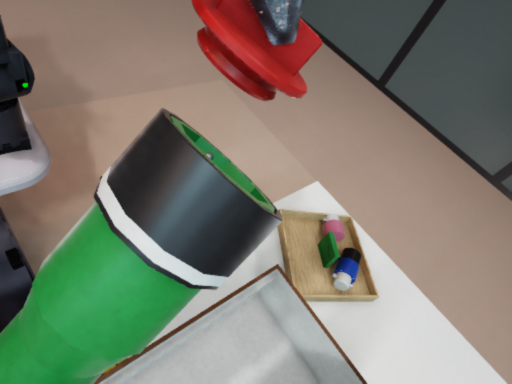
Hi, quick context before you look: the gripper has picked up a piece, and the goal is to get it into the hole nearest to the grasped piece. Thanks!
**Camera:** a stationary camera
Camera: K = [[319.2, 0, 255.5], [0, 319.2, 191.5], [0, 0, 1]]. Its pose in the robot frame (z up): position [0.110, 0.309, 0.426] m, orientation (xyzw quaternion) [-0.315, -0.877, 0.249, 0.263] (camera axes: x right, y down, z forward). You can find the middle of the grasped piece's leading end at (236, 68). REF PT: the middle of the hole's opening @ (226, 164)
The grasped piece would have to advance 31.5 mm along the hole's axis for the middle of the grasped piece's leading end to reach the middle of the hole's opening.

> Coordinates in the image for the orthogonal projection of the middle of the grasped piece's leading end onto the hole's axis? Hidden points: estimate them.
(282, 103)
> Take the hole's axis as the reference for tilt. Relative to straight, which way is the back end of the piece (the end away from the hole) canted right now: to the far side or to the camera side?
Camera side
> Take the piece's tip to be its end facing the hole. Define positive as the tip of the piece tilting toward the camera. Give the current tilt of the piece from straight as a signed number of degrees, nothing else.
-22
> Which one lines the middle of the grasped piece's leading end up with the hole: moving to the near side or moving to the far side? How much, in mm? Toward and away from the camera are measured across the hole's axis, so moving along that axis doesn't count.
Hard to tell from this view: probably between 23.0 mm to the near side and 10.0 mm to the near side. A closer look or another angle would help.
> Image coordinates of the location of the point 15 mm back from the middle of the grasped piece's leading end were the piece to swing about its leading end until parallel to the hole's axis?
(260, 41)
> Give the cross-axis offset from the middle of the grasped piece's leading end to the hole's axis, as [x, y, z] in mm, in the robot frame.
[5.5, 30.0, 5.4]
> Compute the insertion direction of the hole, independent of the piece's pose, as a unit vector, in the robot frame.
[0.70, 0.00, -0.71]
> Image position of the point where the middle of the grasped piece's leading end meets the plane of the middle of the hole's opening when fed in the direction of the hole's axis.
(187, 123)
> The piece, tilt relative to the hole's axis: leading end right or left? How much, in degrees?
Right, 2 degrees
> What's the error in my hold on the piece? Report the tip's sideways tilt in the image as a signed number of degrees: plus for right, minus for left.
2°
